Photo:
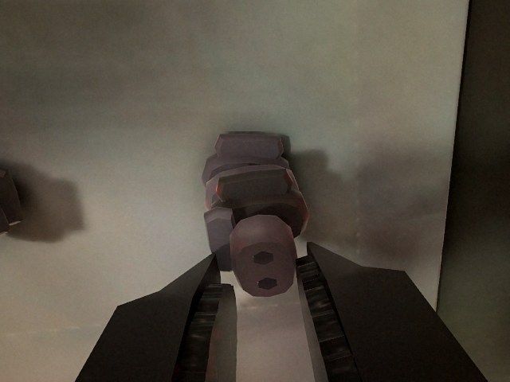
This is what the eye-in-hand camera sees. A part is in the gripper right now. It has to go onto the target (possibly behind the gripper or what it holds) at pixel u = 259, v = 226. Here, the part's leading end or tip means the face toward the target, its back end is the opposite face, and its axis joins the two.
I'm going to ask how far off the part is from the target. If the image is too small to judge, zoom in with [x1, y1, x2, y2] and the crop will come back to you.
[200, 160, 360, 320]
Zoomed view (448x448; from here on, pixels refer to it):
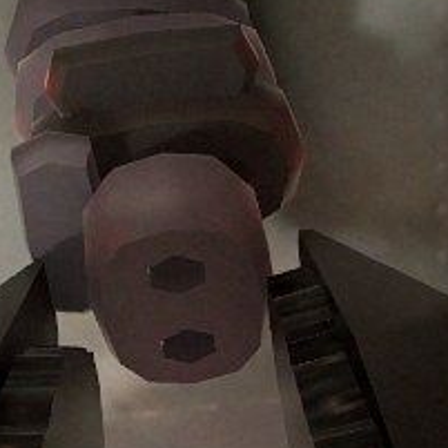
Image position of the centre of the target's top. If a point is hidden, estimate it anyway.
(167,186)
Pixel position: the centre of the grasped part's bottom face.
(175,235)
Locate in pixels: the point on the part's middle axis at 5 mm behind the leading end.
(180,287)
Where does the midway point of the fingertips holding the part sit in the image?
(176,277)
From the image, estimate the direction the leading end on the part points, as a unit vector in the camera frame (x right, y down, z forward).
[-0.07, -0.70, 0.71]
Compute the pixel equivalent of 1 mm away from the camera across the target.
10.4
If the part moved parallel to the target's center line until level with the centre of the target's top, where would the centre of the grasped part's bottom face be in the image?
(172,215)
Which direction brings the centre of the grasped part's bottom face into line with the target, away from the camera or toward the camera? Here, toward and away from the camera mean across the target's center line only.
toward
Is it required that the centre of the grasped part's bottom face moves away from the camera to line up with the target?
no
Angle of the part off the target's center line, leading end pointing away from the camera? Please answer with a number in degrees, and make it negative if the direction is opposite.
-13
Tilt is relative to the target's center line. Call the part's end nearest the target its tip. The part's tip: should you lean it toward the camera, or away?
away
